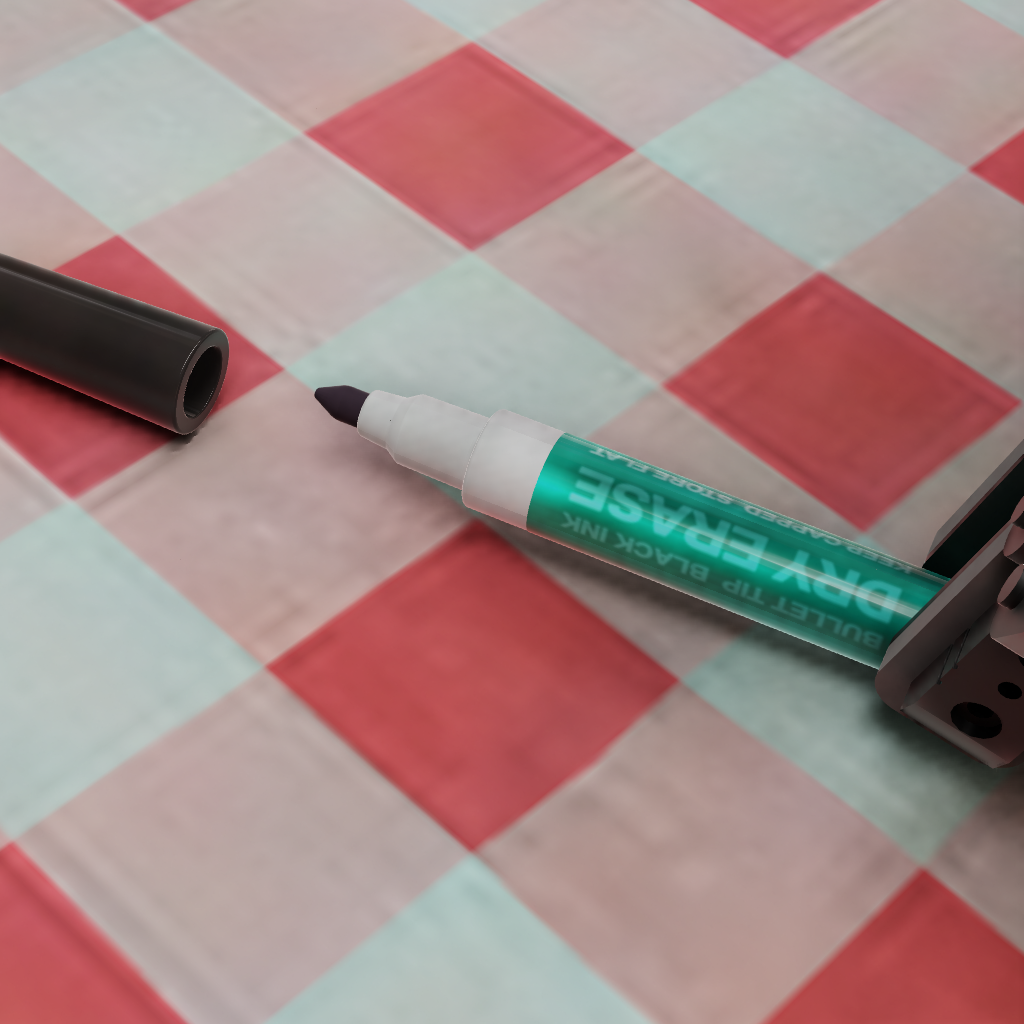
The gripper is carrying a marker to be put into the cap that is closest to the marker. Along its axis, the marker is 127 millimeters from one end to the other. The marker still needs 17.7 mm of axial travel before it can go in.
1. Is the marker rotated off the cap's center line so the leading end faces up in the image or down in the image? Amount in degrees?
0.3° up
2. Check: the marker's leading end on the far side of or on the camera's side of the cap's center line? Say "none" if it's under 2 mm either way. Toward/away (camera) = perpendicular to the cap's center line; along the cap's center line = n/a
Camera's side
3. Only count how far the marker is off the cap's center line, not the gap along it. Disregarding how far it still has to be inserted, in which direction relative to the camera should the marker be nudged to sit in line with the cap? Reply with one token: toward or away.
away
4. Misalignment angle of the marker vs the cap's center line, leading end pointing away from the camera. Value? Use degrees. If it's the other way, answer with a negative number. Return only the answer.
-0.8
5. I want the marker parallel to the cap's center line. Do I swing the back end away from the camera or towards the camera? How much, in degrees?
0.8° towards
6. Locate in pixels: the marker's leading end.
(315, 392)
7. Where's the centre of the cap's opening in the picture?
(202, 382)
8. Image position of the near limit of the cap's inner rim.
(189, 377)
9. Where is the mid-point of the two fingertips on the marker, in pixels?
(991, 631)
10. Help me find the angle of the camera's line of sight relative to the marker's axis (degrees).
72.1
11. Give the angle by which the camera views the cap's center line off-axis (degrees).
68.5
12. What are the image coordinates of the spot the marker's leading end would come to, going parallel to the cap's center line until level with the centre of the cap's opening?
(207, 350)
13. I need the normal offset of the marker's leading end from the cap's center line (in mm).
5.4
